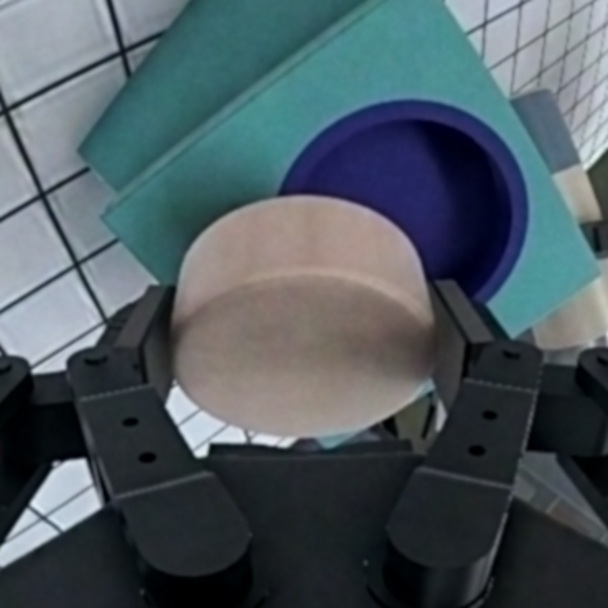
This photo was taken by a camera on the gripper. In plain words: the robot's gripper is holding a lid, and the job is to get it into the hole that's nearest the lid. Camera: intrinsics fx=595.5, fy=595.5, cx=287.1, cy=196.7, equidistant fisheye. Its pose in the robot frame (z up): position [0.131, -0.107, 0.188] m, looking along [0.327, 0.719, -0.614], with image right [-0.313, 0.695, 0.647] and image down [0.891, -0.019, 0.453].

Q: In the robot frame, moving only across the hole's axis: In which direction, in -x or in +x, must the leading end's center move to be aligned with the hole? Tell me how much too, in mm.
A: -x, 17.5 mm
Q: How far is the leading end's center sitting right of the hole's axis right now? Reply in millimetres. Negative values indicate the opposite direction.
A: -32.1
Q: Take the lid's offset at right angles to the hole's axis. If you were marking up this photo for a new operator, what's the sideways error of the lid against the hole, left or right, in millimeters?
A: Left, 32.1 mm
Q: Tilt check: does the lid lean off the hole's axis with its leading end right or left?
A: Right
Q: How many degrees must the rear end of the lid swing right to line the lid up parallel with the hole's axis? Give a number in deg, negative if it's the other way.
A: 4
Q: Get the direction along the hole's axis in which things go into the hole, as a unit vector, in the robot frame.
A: [0.00, 0.67, -0.74]
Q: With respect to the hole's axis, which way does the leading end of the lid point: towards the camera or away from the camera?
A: Towards
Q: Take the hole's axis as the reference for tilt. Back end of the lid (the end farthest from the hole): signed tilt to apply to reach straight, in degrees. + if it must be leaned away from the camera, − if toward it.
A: -15°
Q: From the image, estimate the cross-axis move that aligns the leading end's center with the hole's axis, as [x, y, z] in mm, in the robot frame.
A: [-17.5, 19.9, 18.1]
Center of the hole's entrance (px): x=405, y=231
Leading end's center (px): x=301, y=292
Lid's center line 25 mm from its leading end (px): x=304, y=369
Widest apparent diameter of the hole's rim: 226 px
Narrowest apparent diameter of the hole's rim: 203 px
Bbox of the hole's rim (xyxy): [290, 118, 512, 327]
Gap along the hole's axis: 21.0 mm
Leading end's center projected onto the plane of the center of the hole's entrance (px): x=299, y=257
